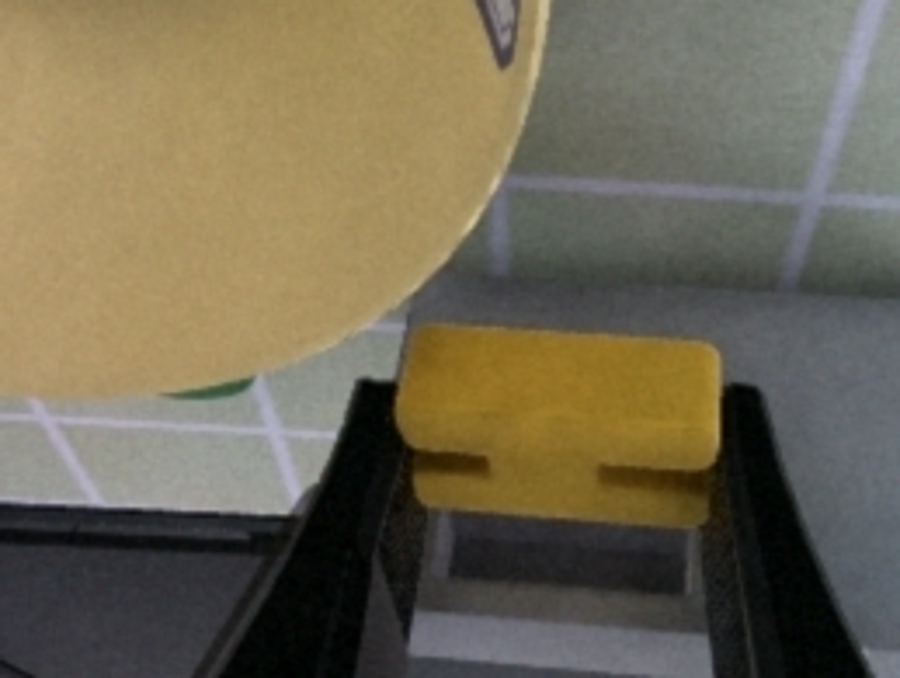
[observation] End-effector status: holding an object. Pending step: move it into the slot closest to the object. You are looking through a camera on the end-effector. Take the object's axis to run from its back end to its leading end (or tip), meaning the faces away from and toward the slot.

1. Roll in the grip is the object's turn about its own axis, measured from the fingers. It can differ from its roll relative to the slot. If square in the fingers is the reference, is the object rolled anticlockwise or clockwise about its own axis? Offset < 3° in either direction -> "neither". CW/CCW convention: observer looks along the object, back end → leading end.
Clockwise
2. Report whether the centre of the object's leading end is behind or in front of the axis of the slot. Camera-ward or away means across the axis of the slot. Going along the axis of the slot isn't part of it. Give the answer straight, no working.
In front
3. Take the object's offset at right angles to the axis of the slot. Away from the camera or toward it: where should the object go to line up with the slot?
Away from it
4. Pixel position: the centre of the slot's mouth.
(563, 544)
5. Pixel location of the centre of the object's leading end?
(563, 478)
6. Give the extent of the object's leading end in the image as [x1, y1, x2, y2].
[418, 428, 704, 532]
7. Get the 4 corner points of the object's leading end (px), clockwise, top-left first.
(435, 428), (704, 448), (702, 532), (418, 509)
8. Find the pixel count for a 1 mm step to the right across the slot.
7.3
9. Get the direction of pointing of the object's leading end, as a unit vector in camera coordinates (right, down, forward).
[0.03, 0.64, 0.76]
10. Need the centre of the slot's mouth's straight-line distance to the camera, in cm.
15.5 cm
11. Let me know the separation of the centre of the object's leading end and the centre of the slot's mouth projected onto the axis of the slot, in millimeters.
22
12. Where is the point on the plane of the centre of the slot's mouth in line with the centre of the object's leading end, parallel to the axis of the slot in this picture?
(567, 556)
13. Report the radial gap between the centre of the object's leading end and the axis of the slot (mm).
2
